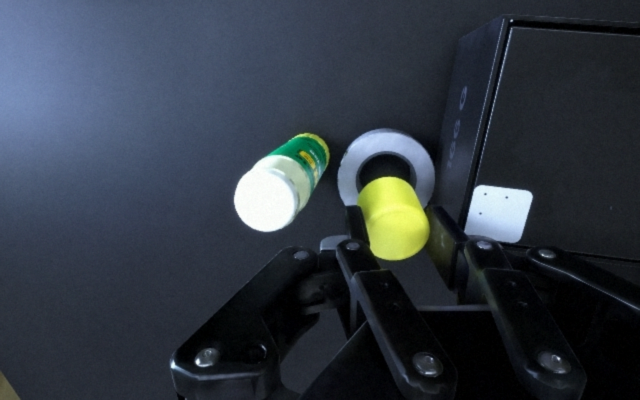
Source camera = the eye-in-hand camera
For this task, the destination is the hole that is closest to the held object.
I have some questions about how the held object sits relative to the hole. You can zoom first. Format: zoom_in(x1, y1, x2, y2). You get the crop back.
zoom_in(320, 110, 480, 270)
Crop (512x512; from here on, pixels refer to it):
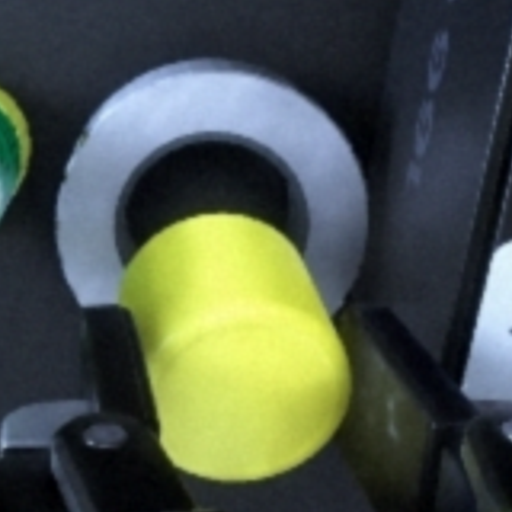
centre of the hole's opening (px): (210, 227)
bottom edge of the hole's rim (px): (205, 309)
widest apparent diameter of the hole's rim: 177 px
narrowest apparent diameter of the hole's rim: 168 px
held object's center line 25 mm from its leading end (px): (239, 383)
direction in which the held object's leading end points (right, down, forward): [0.01, -0.48, 0.88]
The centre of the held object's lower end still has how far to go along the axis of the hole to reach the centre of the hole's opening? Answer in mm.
Unclear from nearly end-on: probably 25 to 49 mm. A look from the side would help.
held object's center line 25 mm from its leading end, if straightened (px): (221, 351)
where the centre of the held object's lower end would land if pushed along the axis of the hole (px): (202, 240)
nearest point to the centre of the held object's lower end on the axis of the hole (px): (222, 283)
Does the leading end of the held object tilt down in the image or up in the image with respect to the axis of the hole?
up
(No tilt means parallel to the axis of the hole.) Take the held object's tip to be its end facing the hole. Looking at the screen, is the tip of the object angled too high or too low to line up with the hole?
Too high
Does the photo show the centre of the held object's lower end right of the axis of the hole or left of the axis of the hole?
left
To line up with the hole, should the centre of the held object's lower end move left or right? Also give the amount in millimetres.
right, 1 mm
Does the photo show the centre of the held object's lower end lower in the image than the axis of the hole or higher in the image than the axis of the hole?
lower
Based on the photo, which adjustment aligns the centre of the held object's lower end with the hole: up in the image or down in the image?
up
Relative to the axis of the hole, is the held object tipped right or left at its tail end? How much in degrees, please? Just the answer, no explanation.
right, 7 degrees
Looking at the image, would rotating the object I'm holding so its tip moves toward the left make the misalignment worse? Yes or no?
Yes
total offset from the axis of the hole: 3 mm
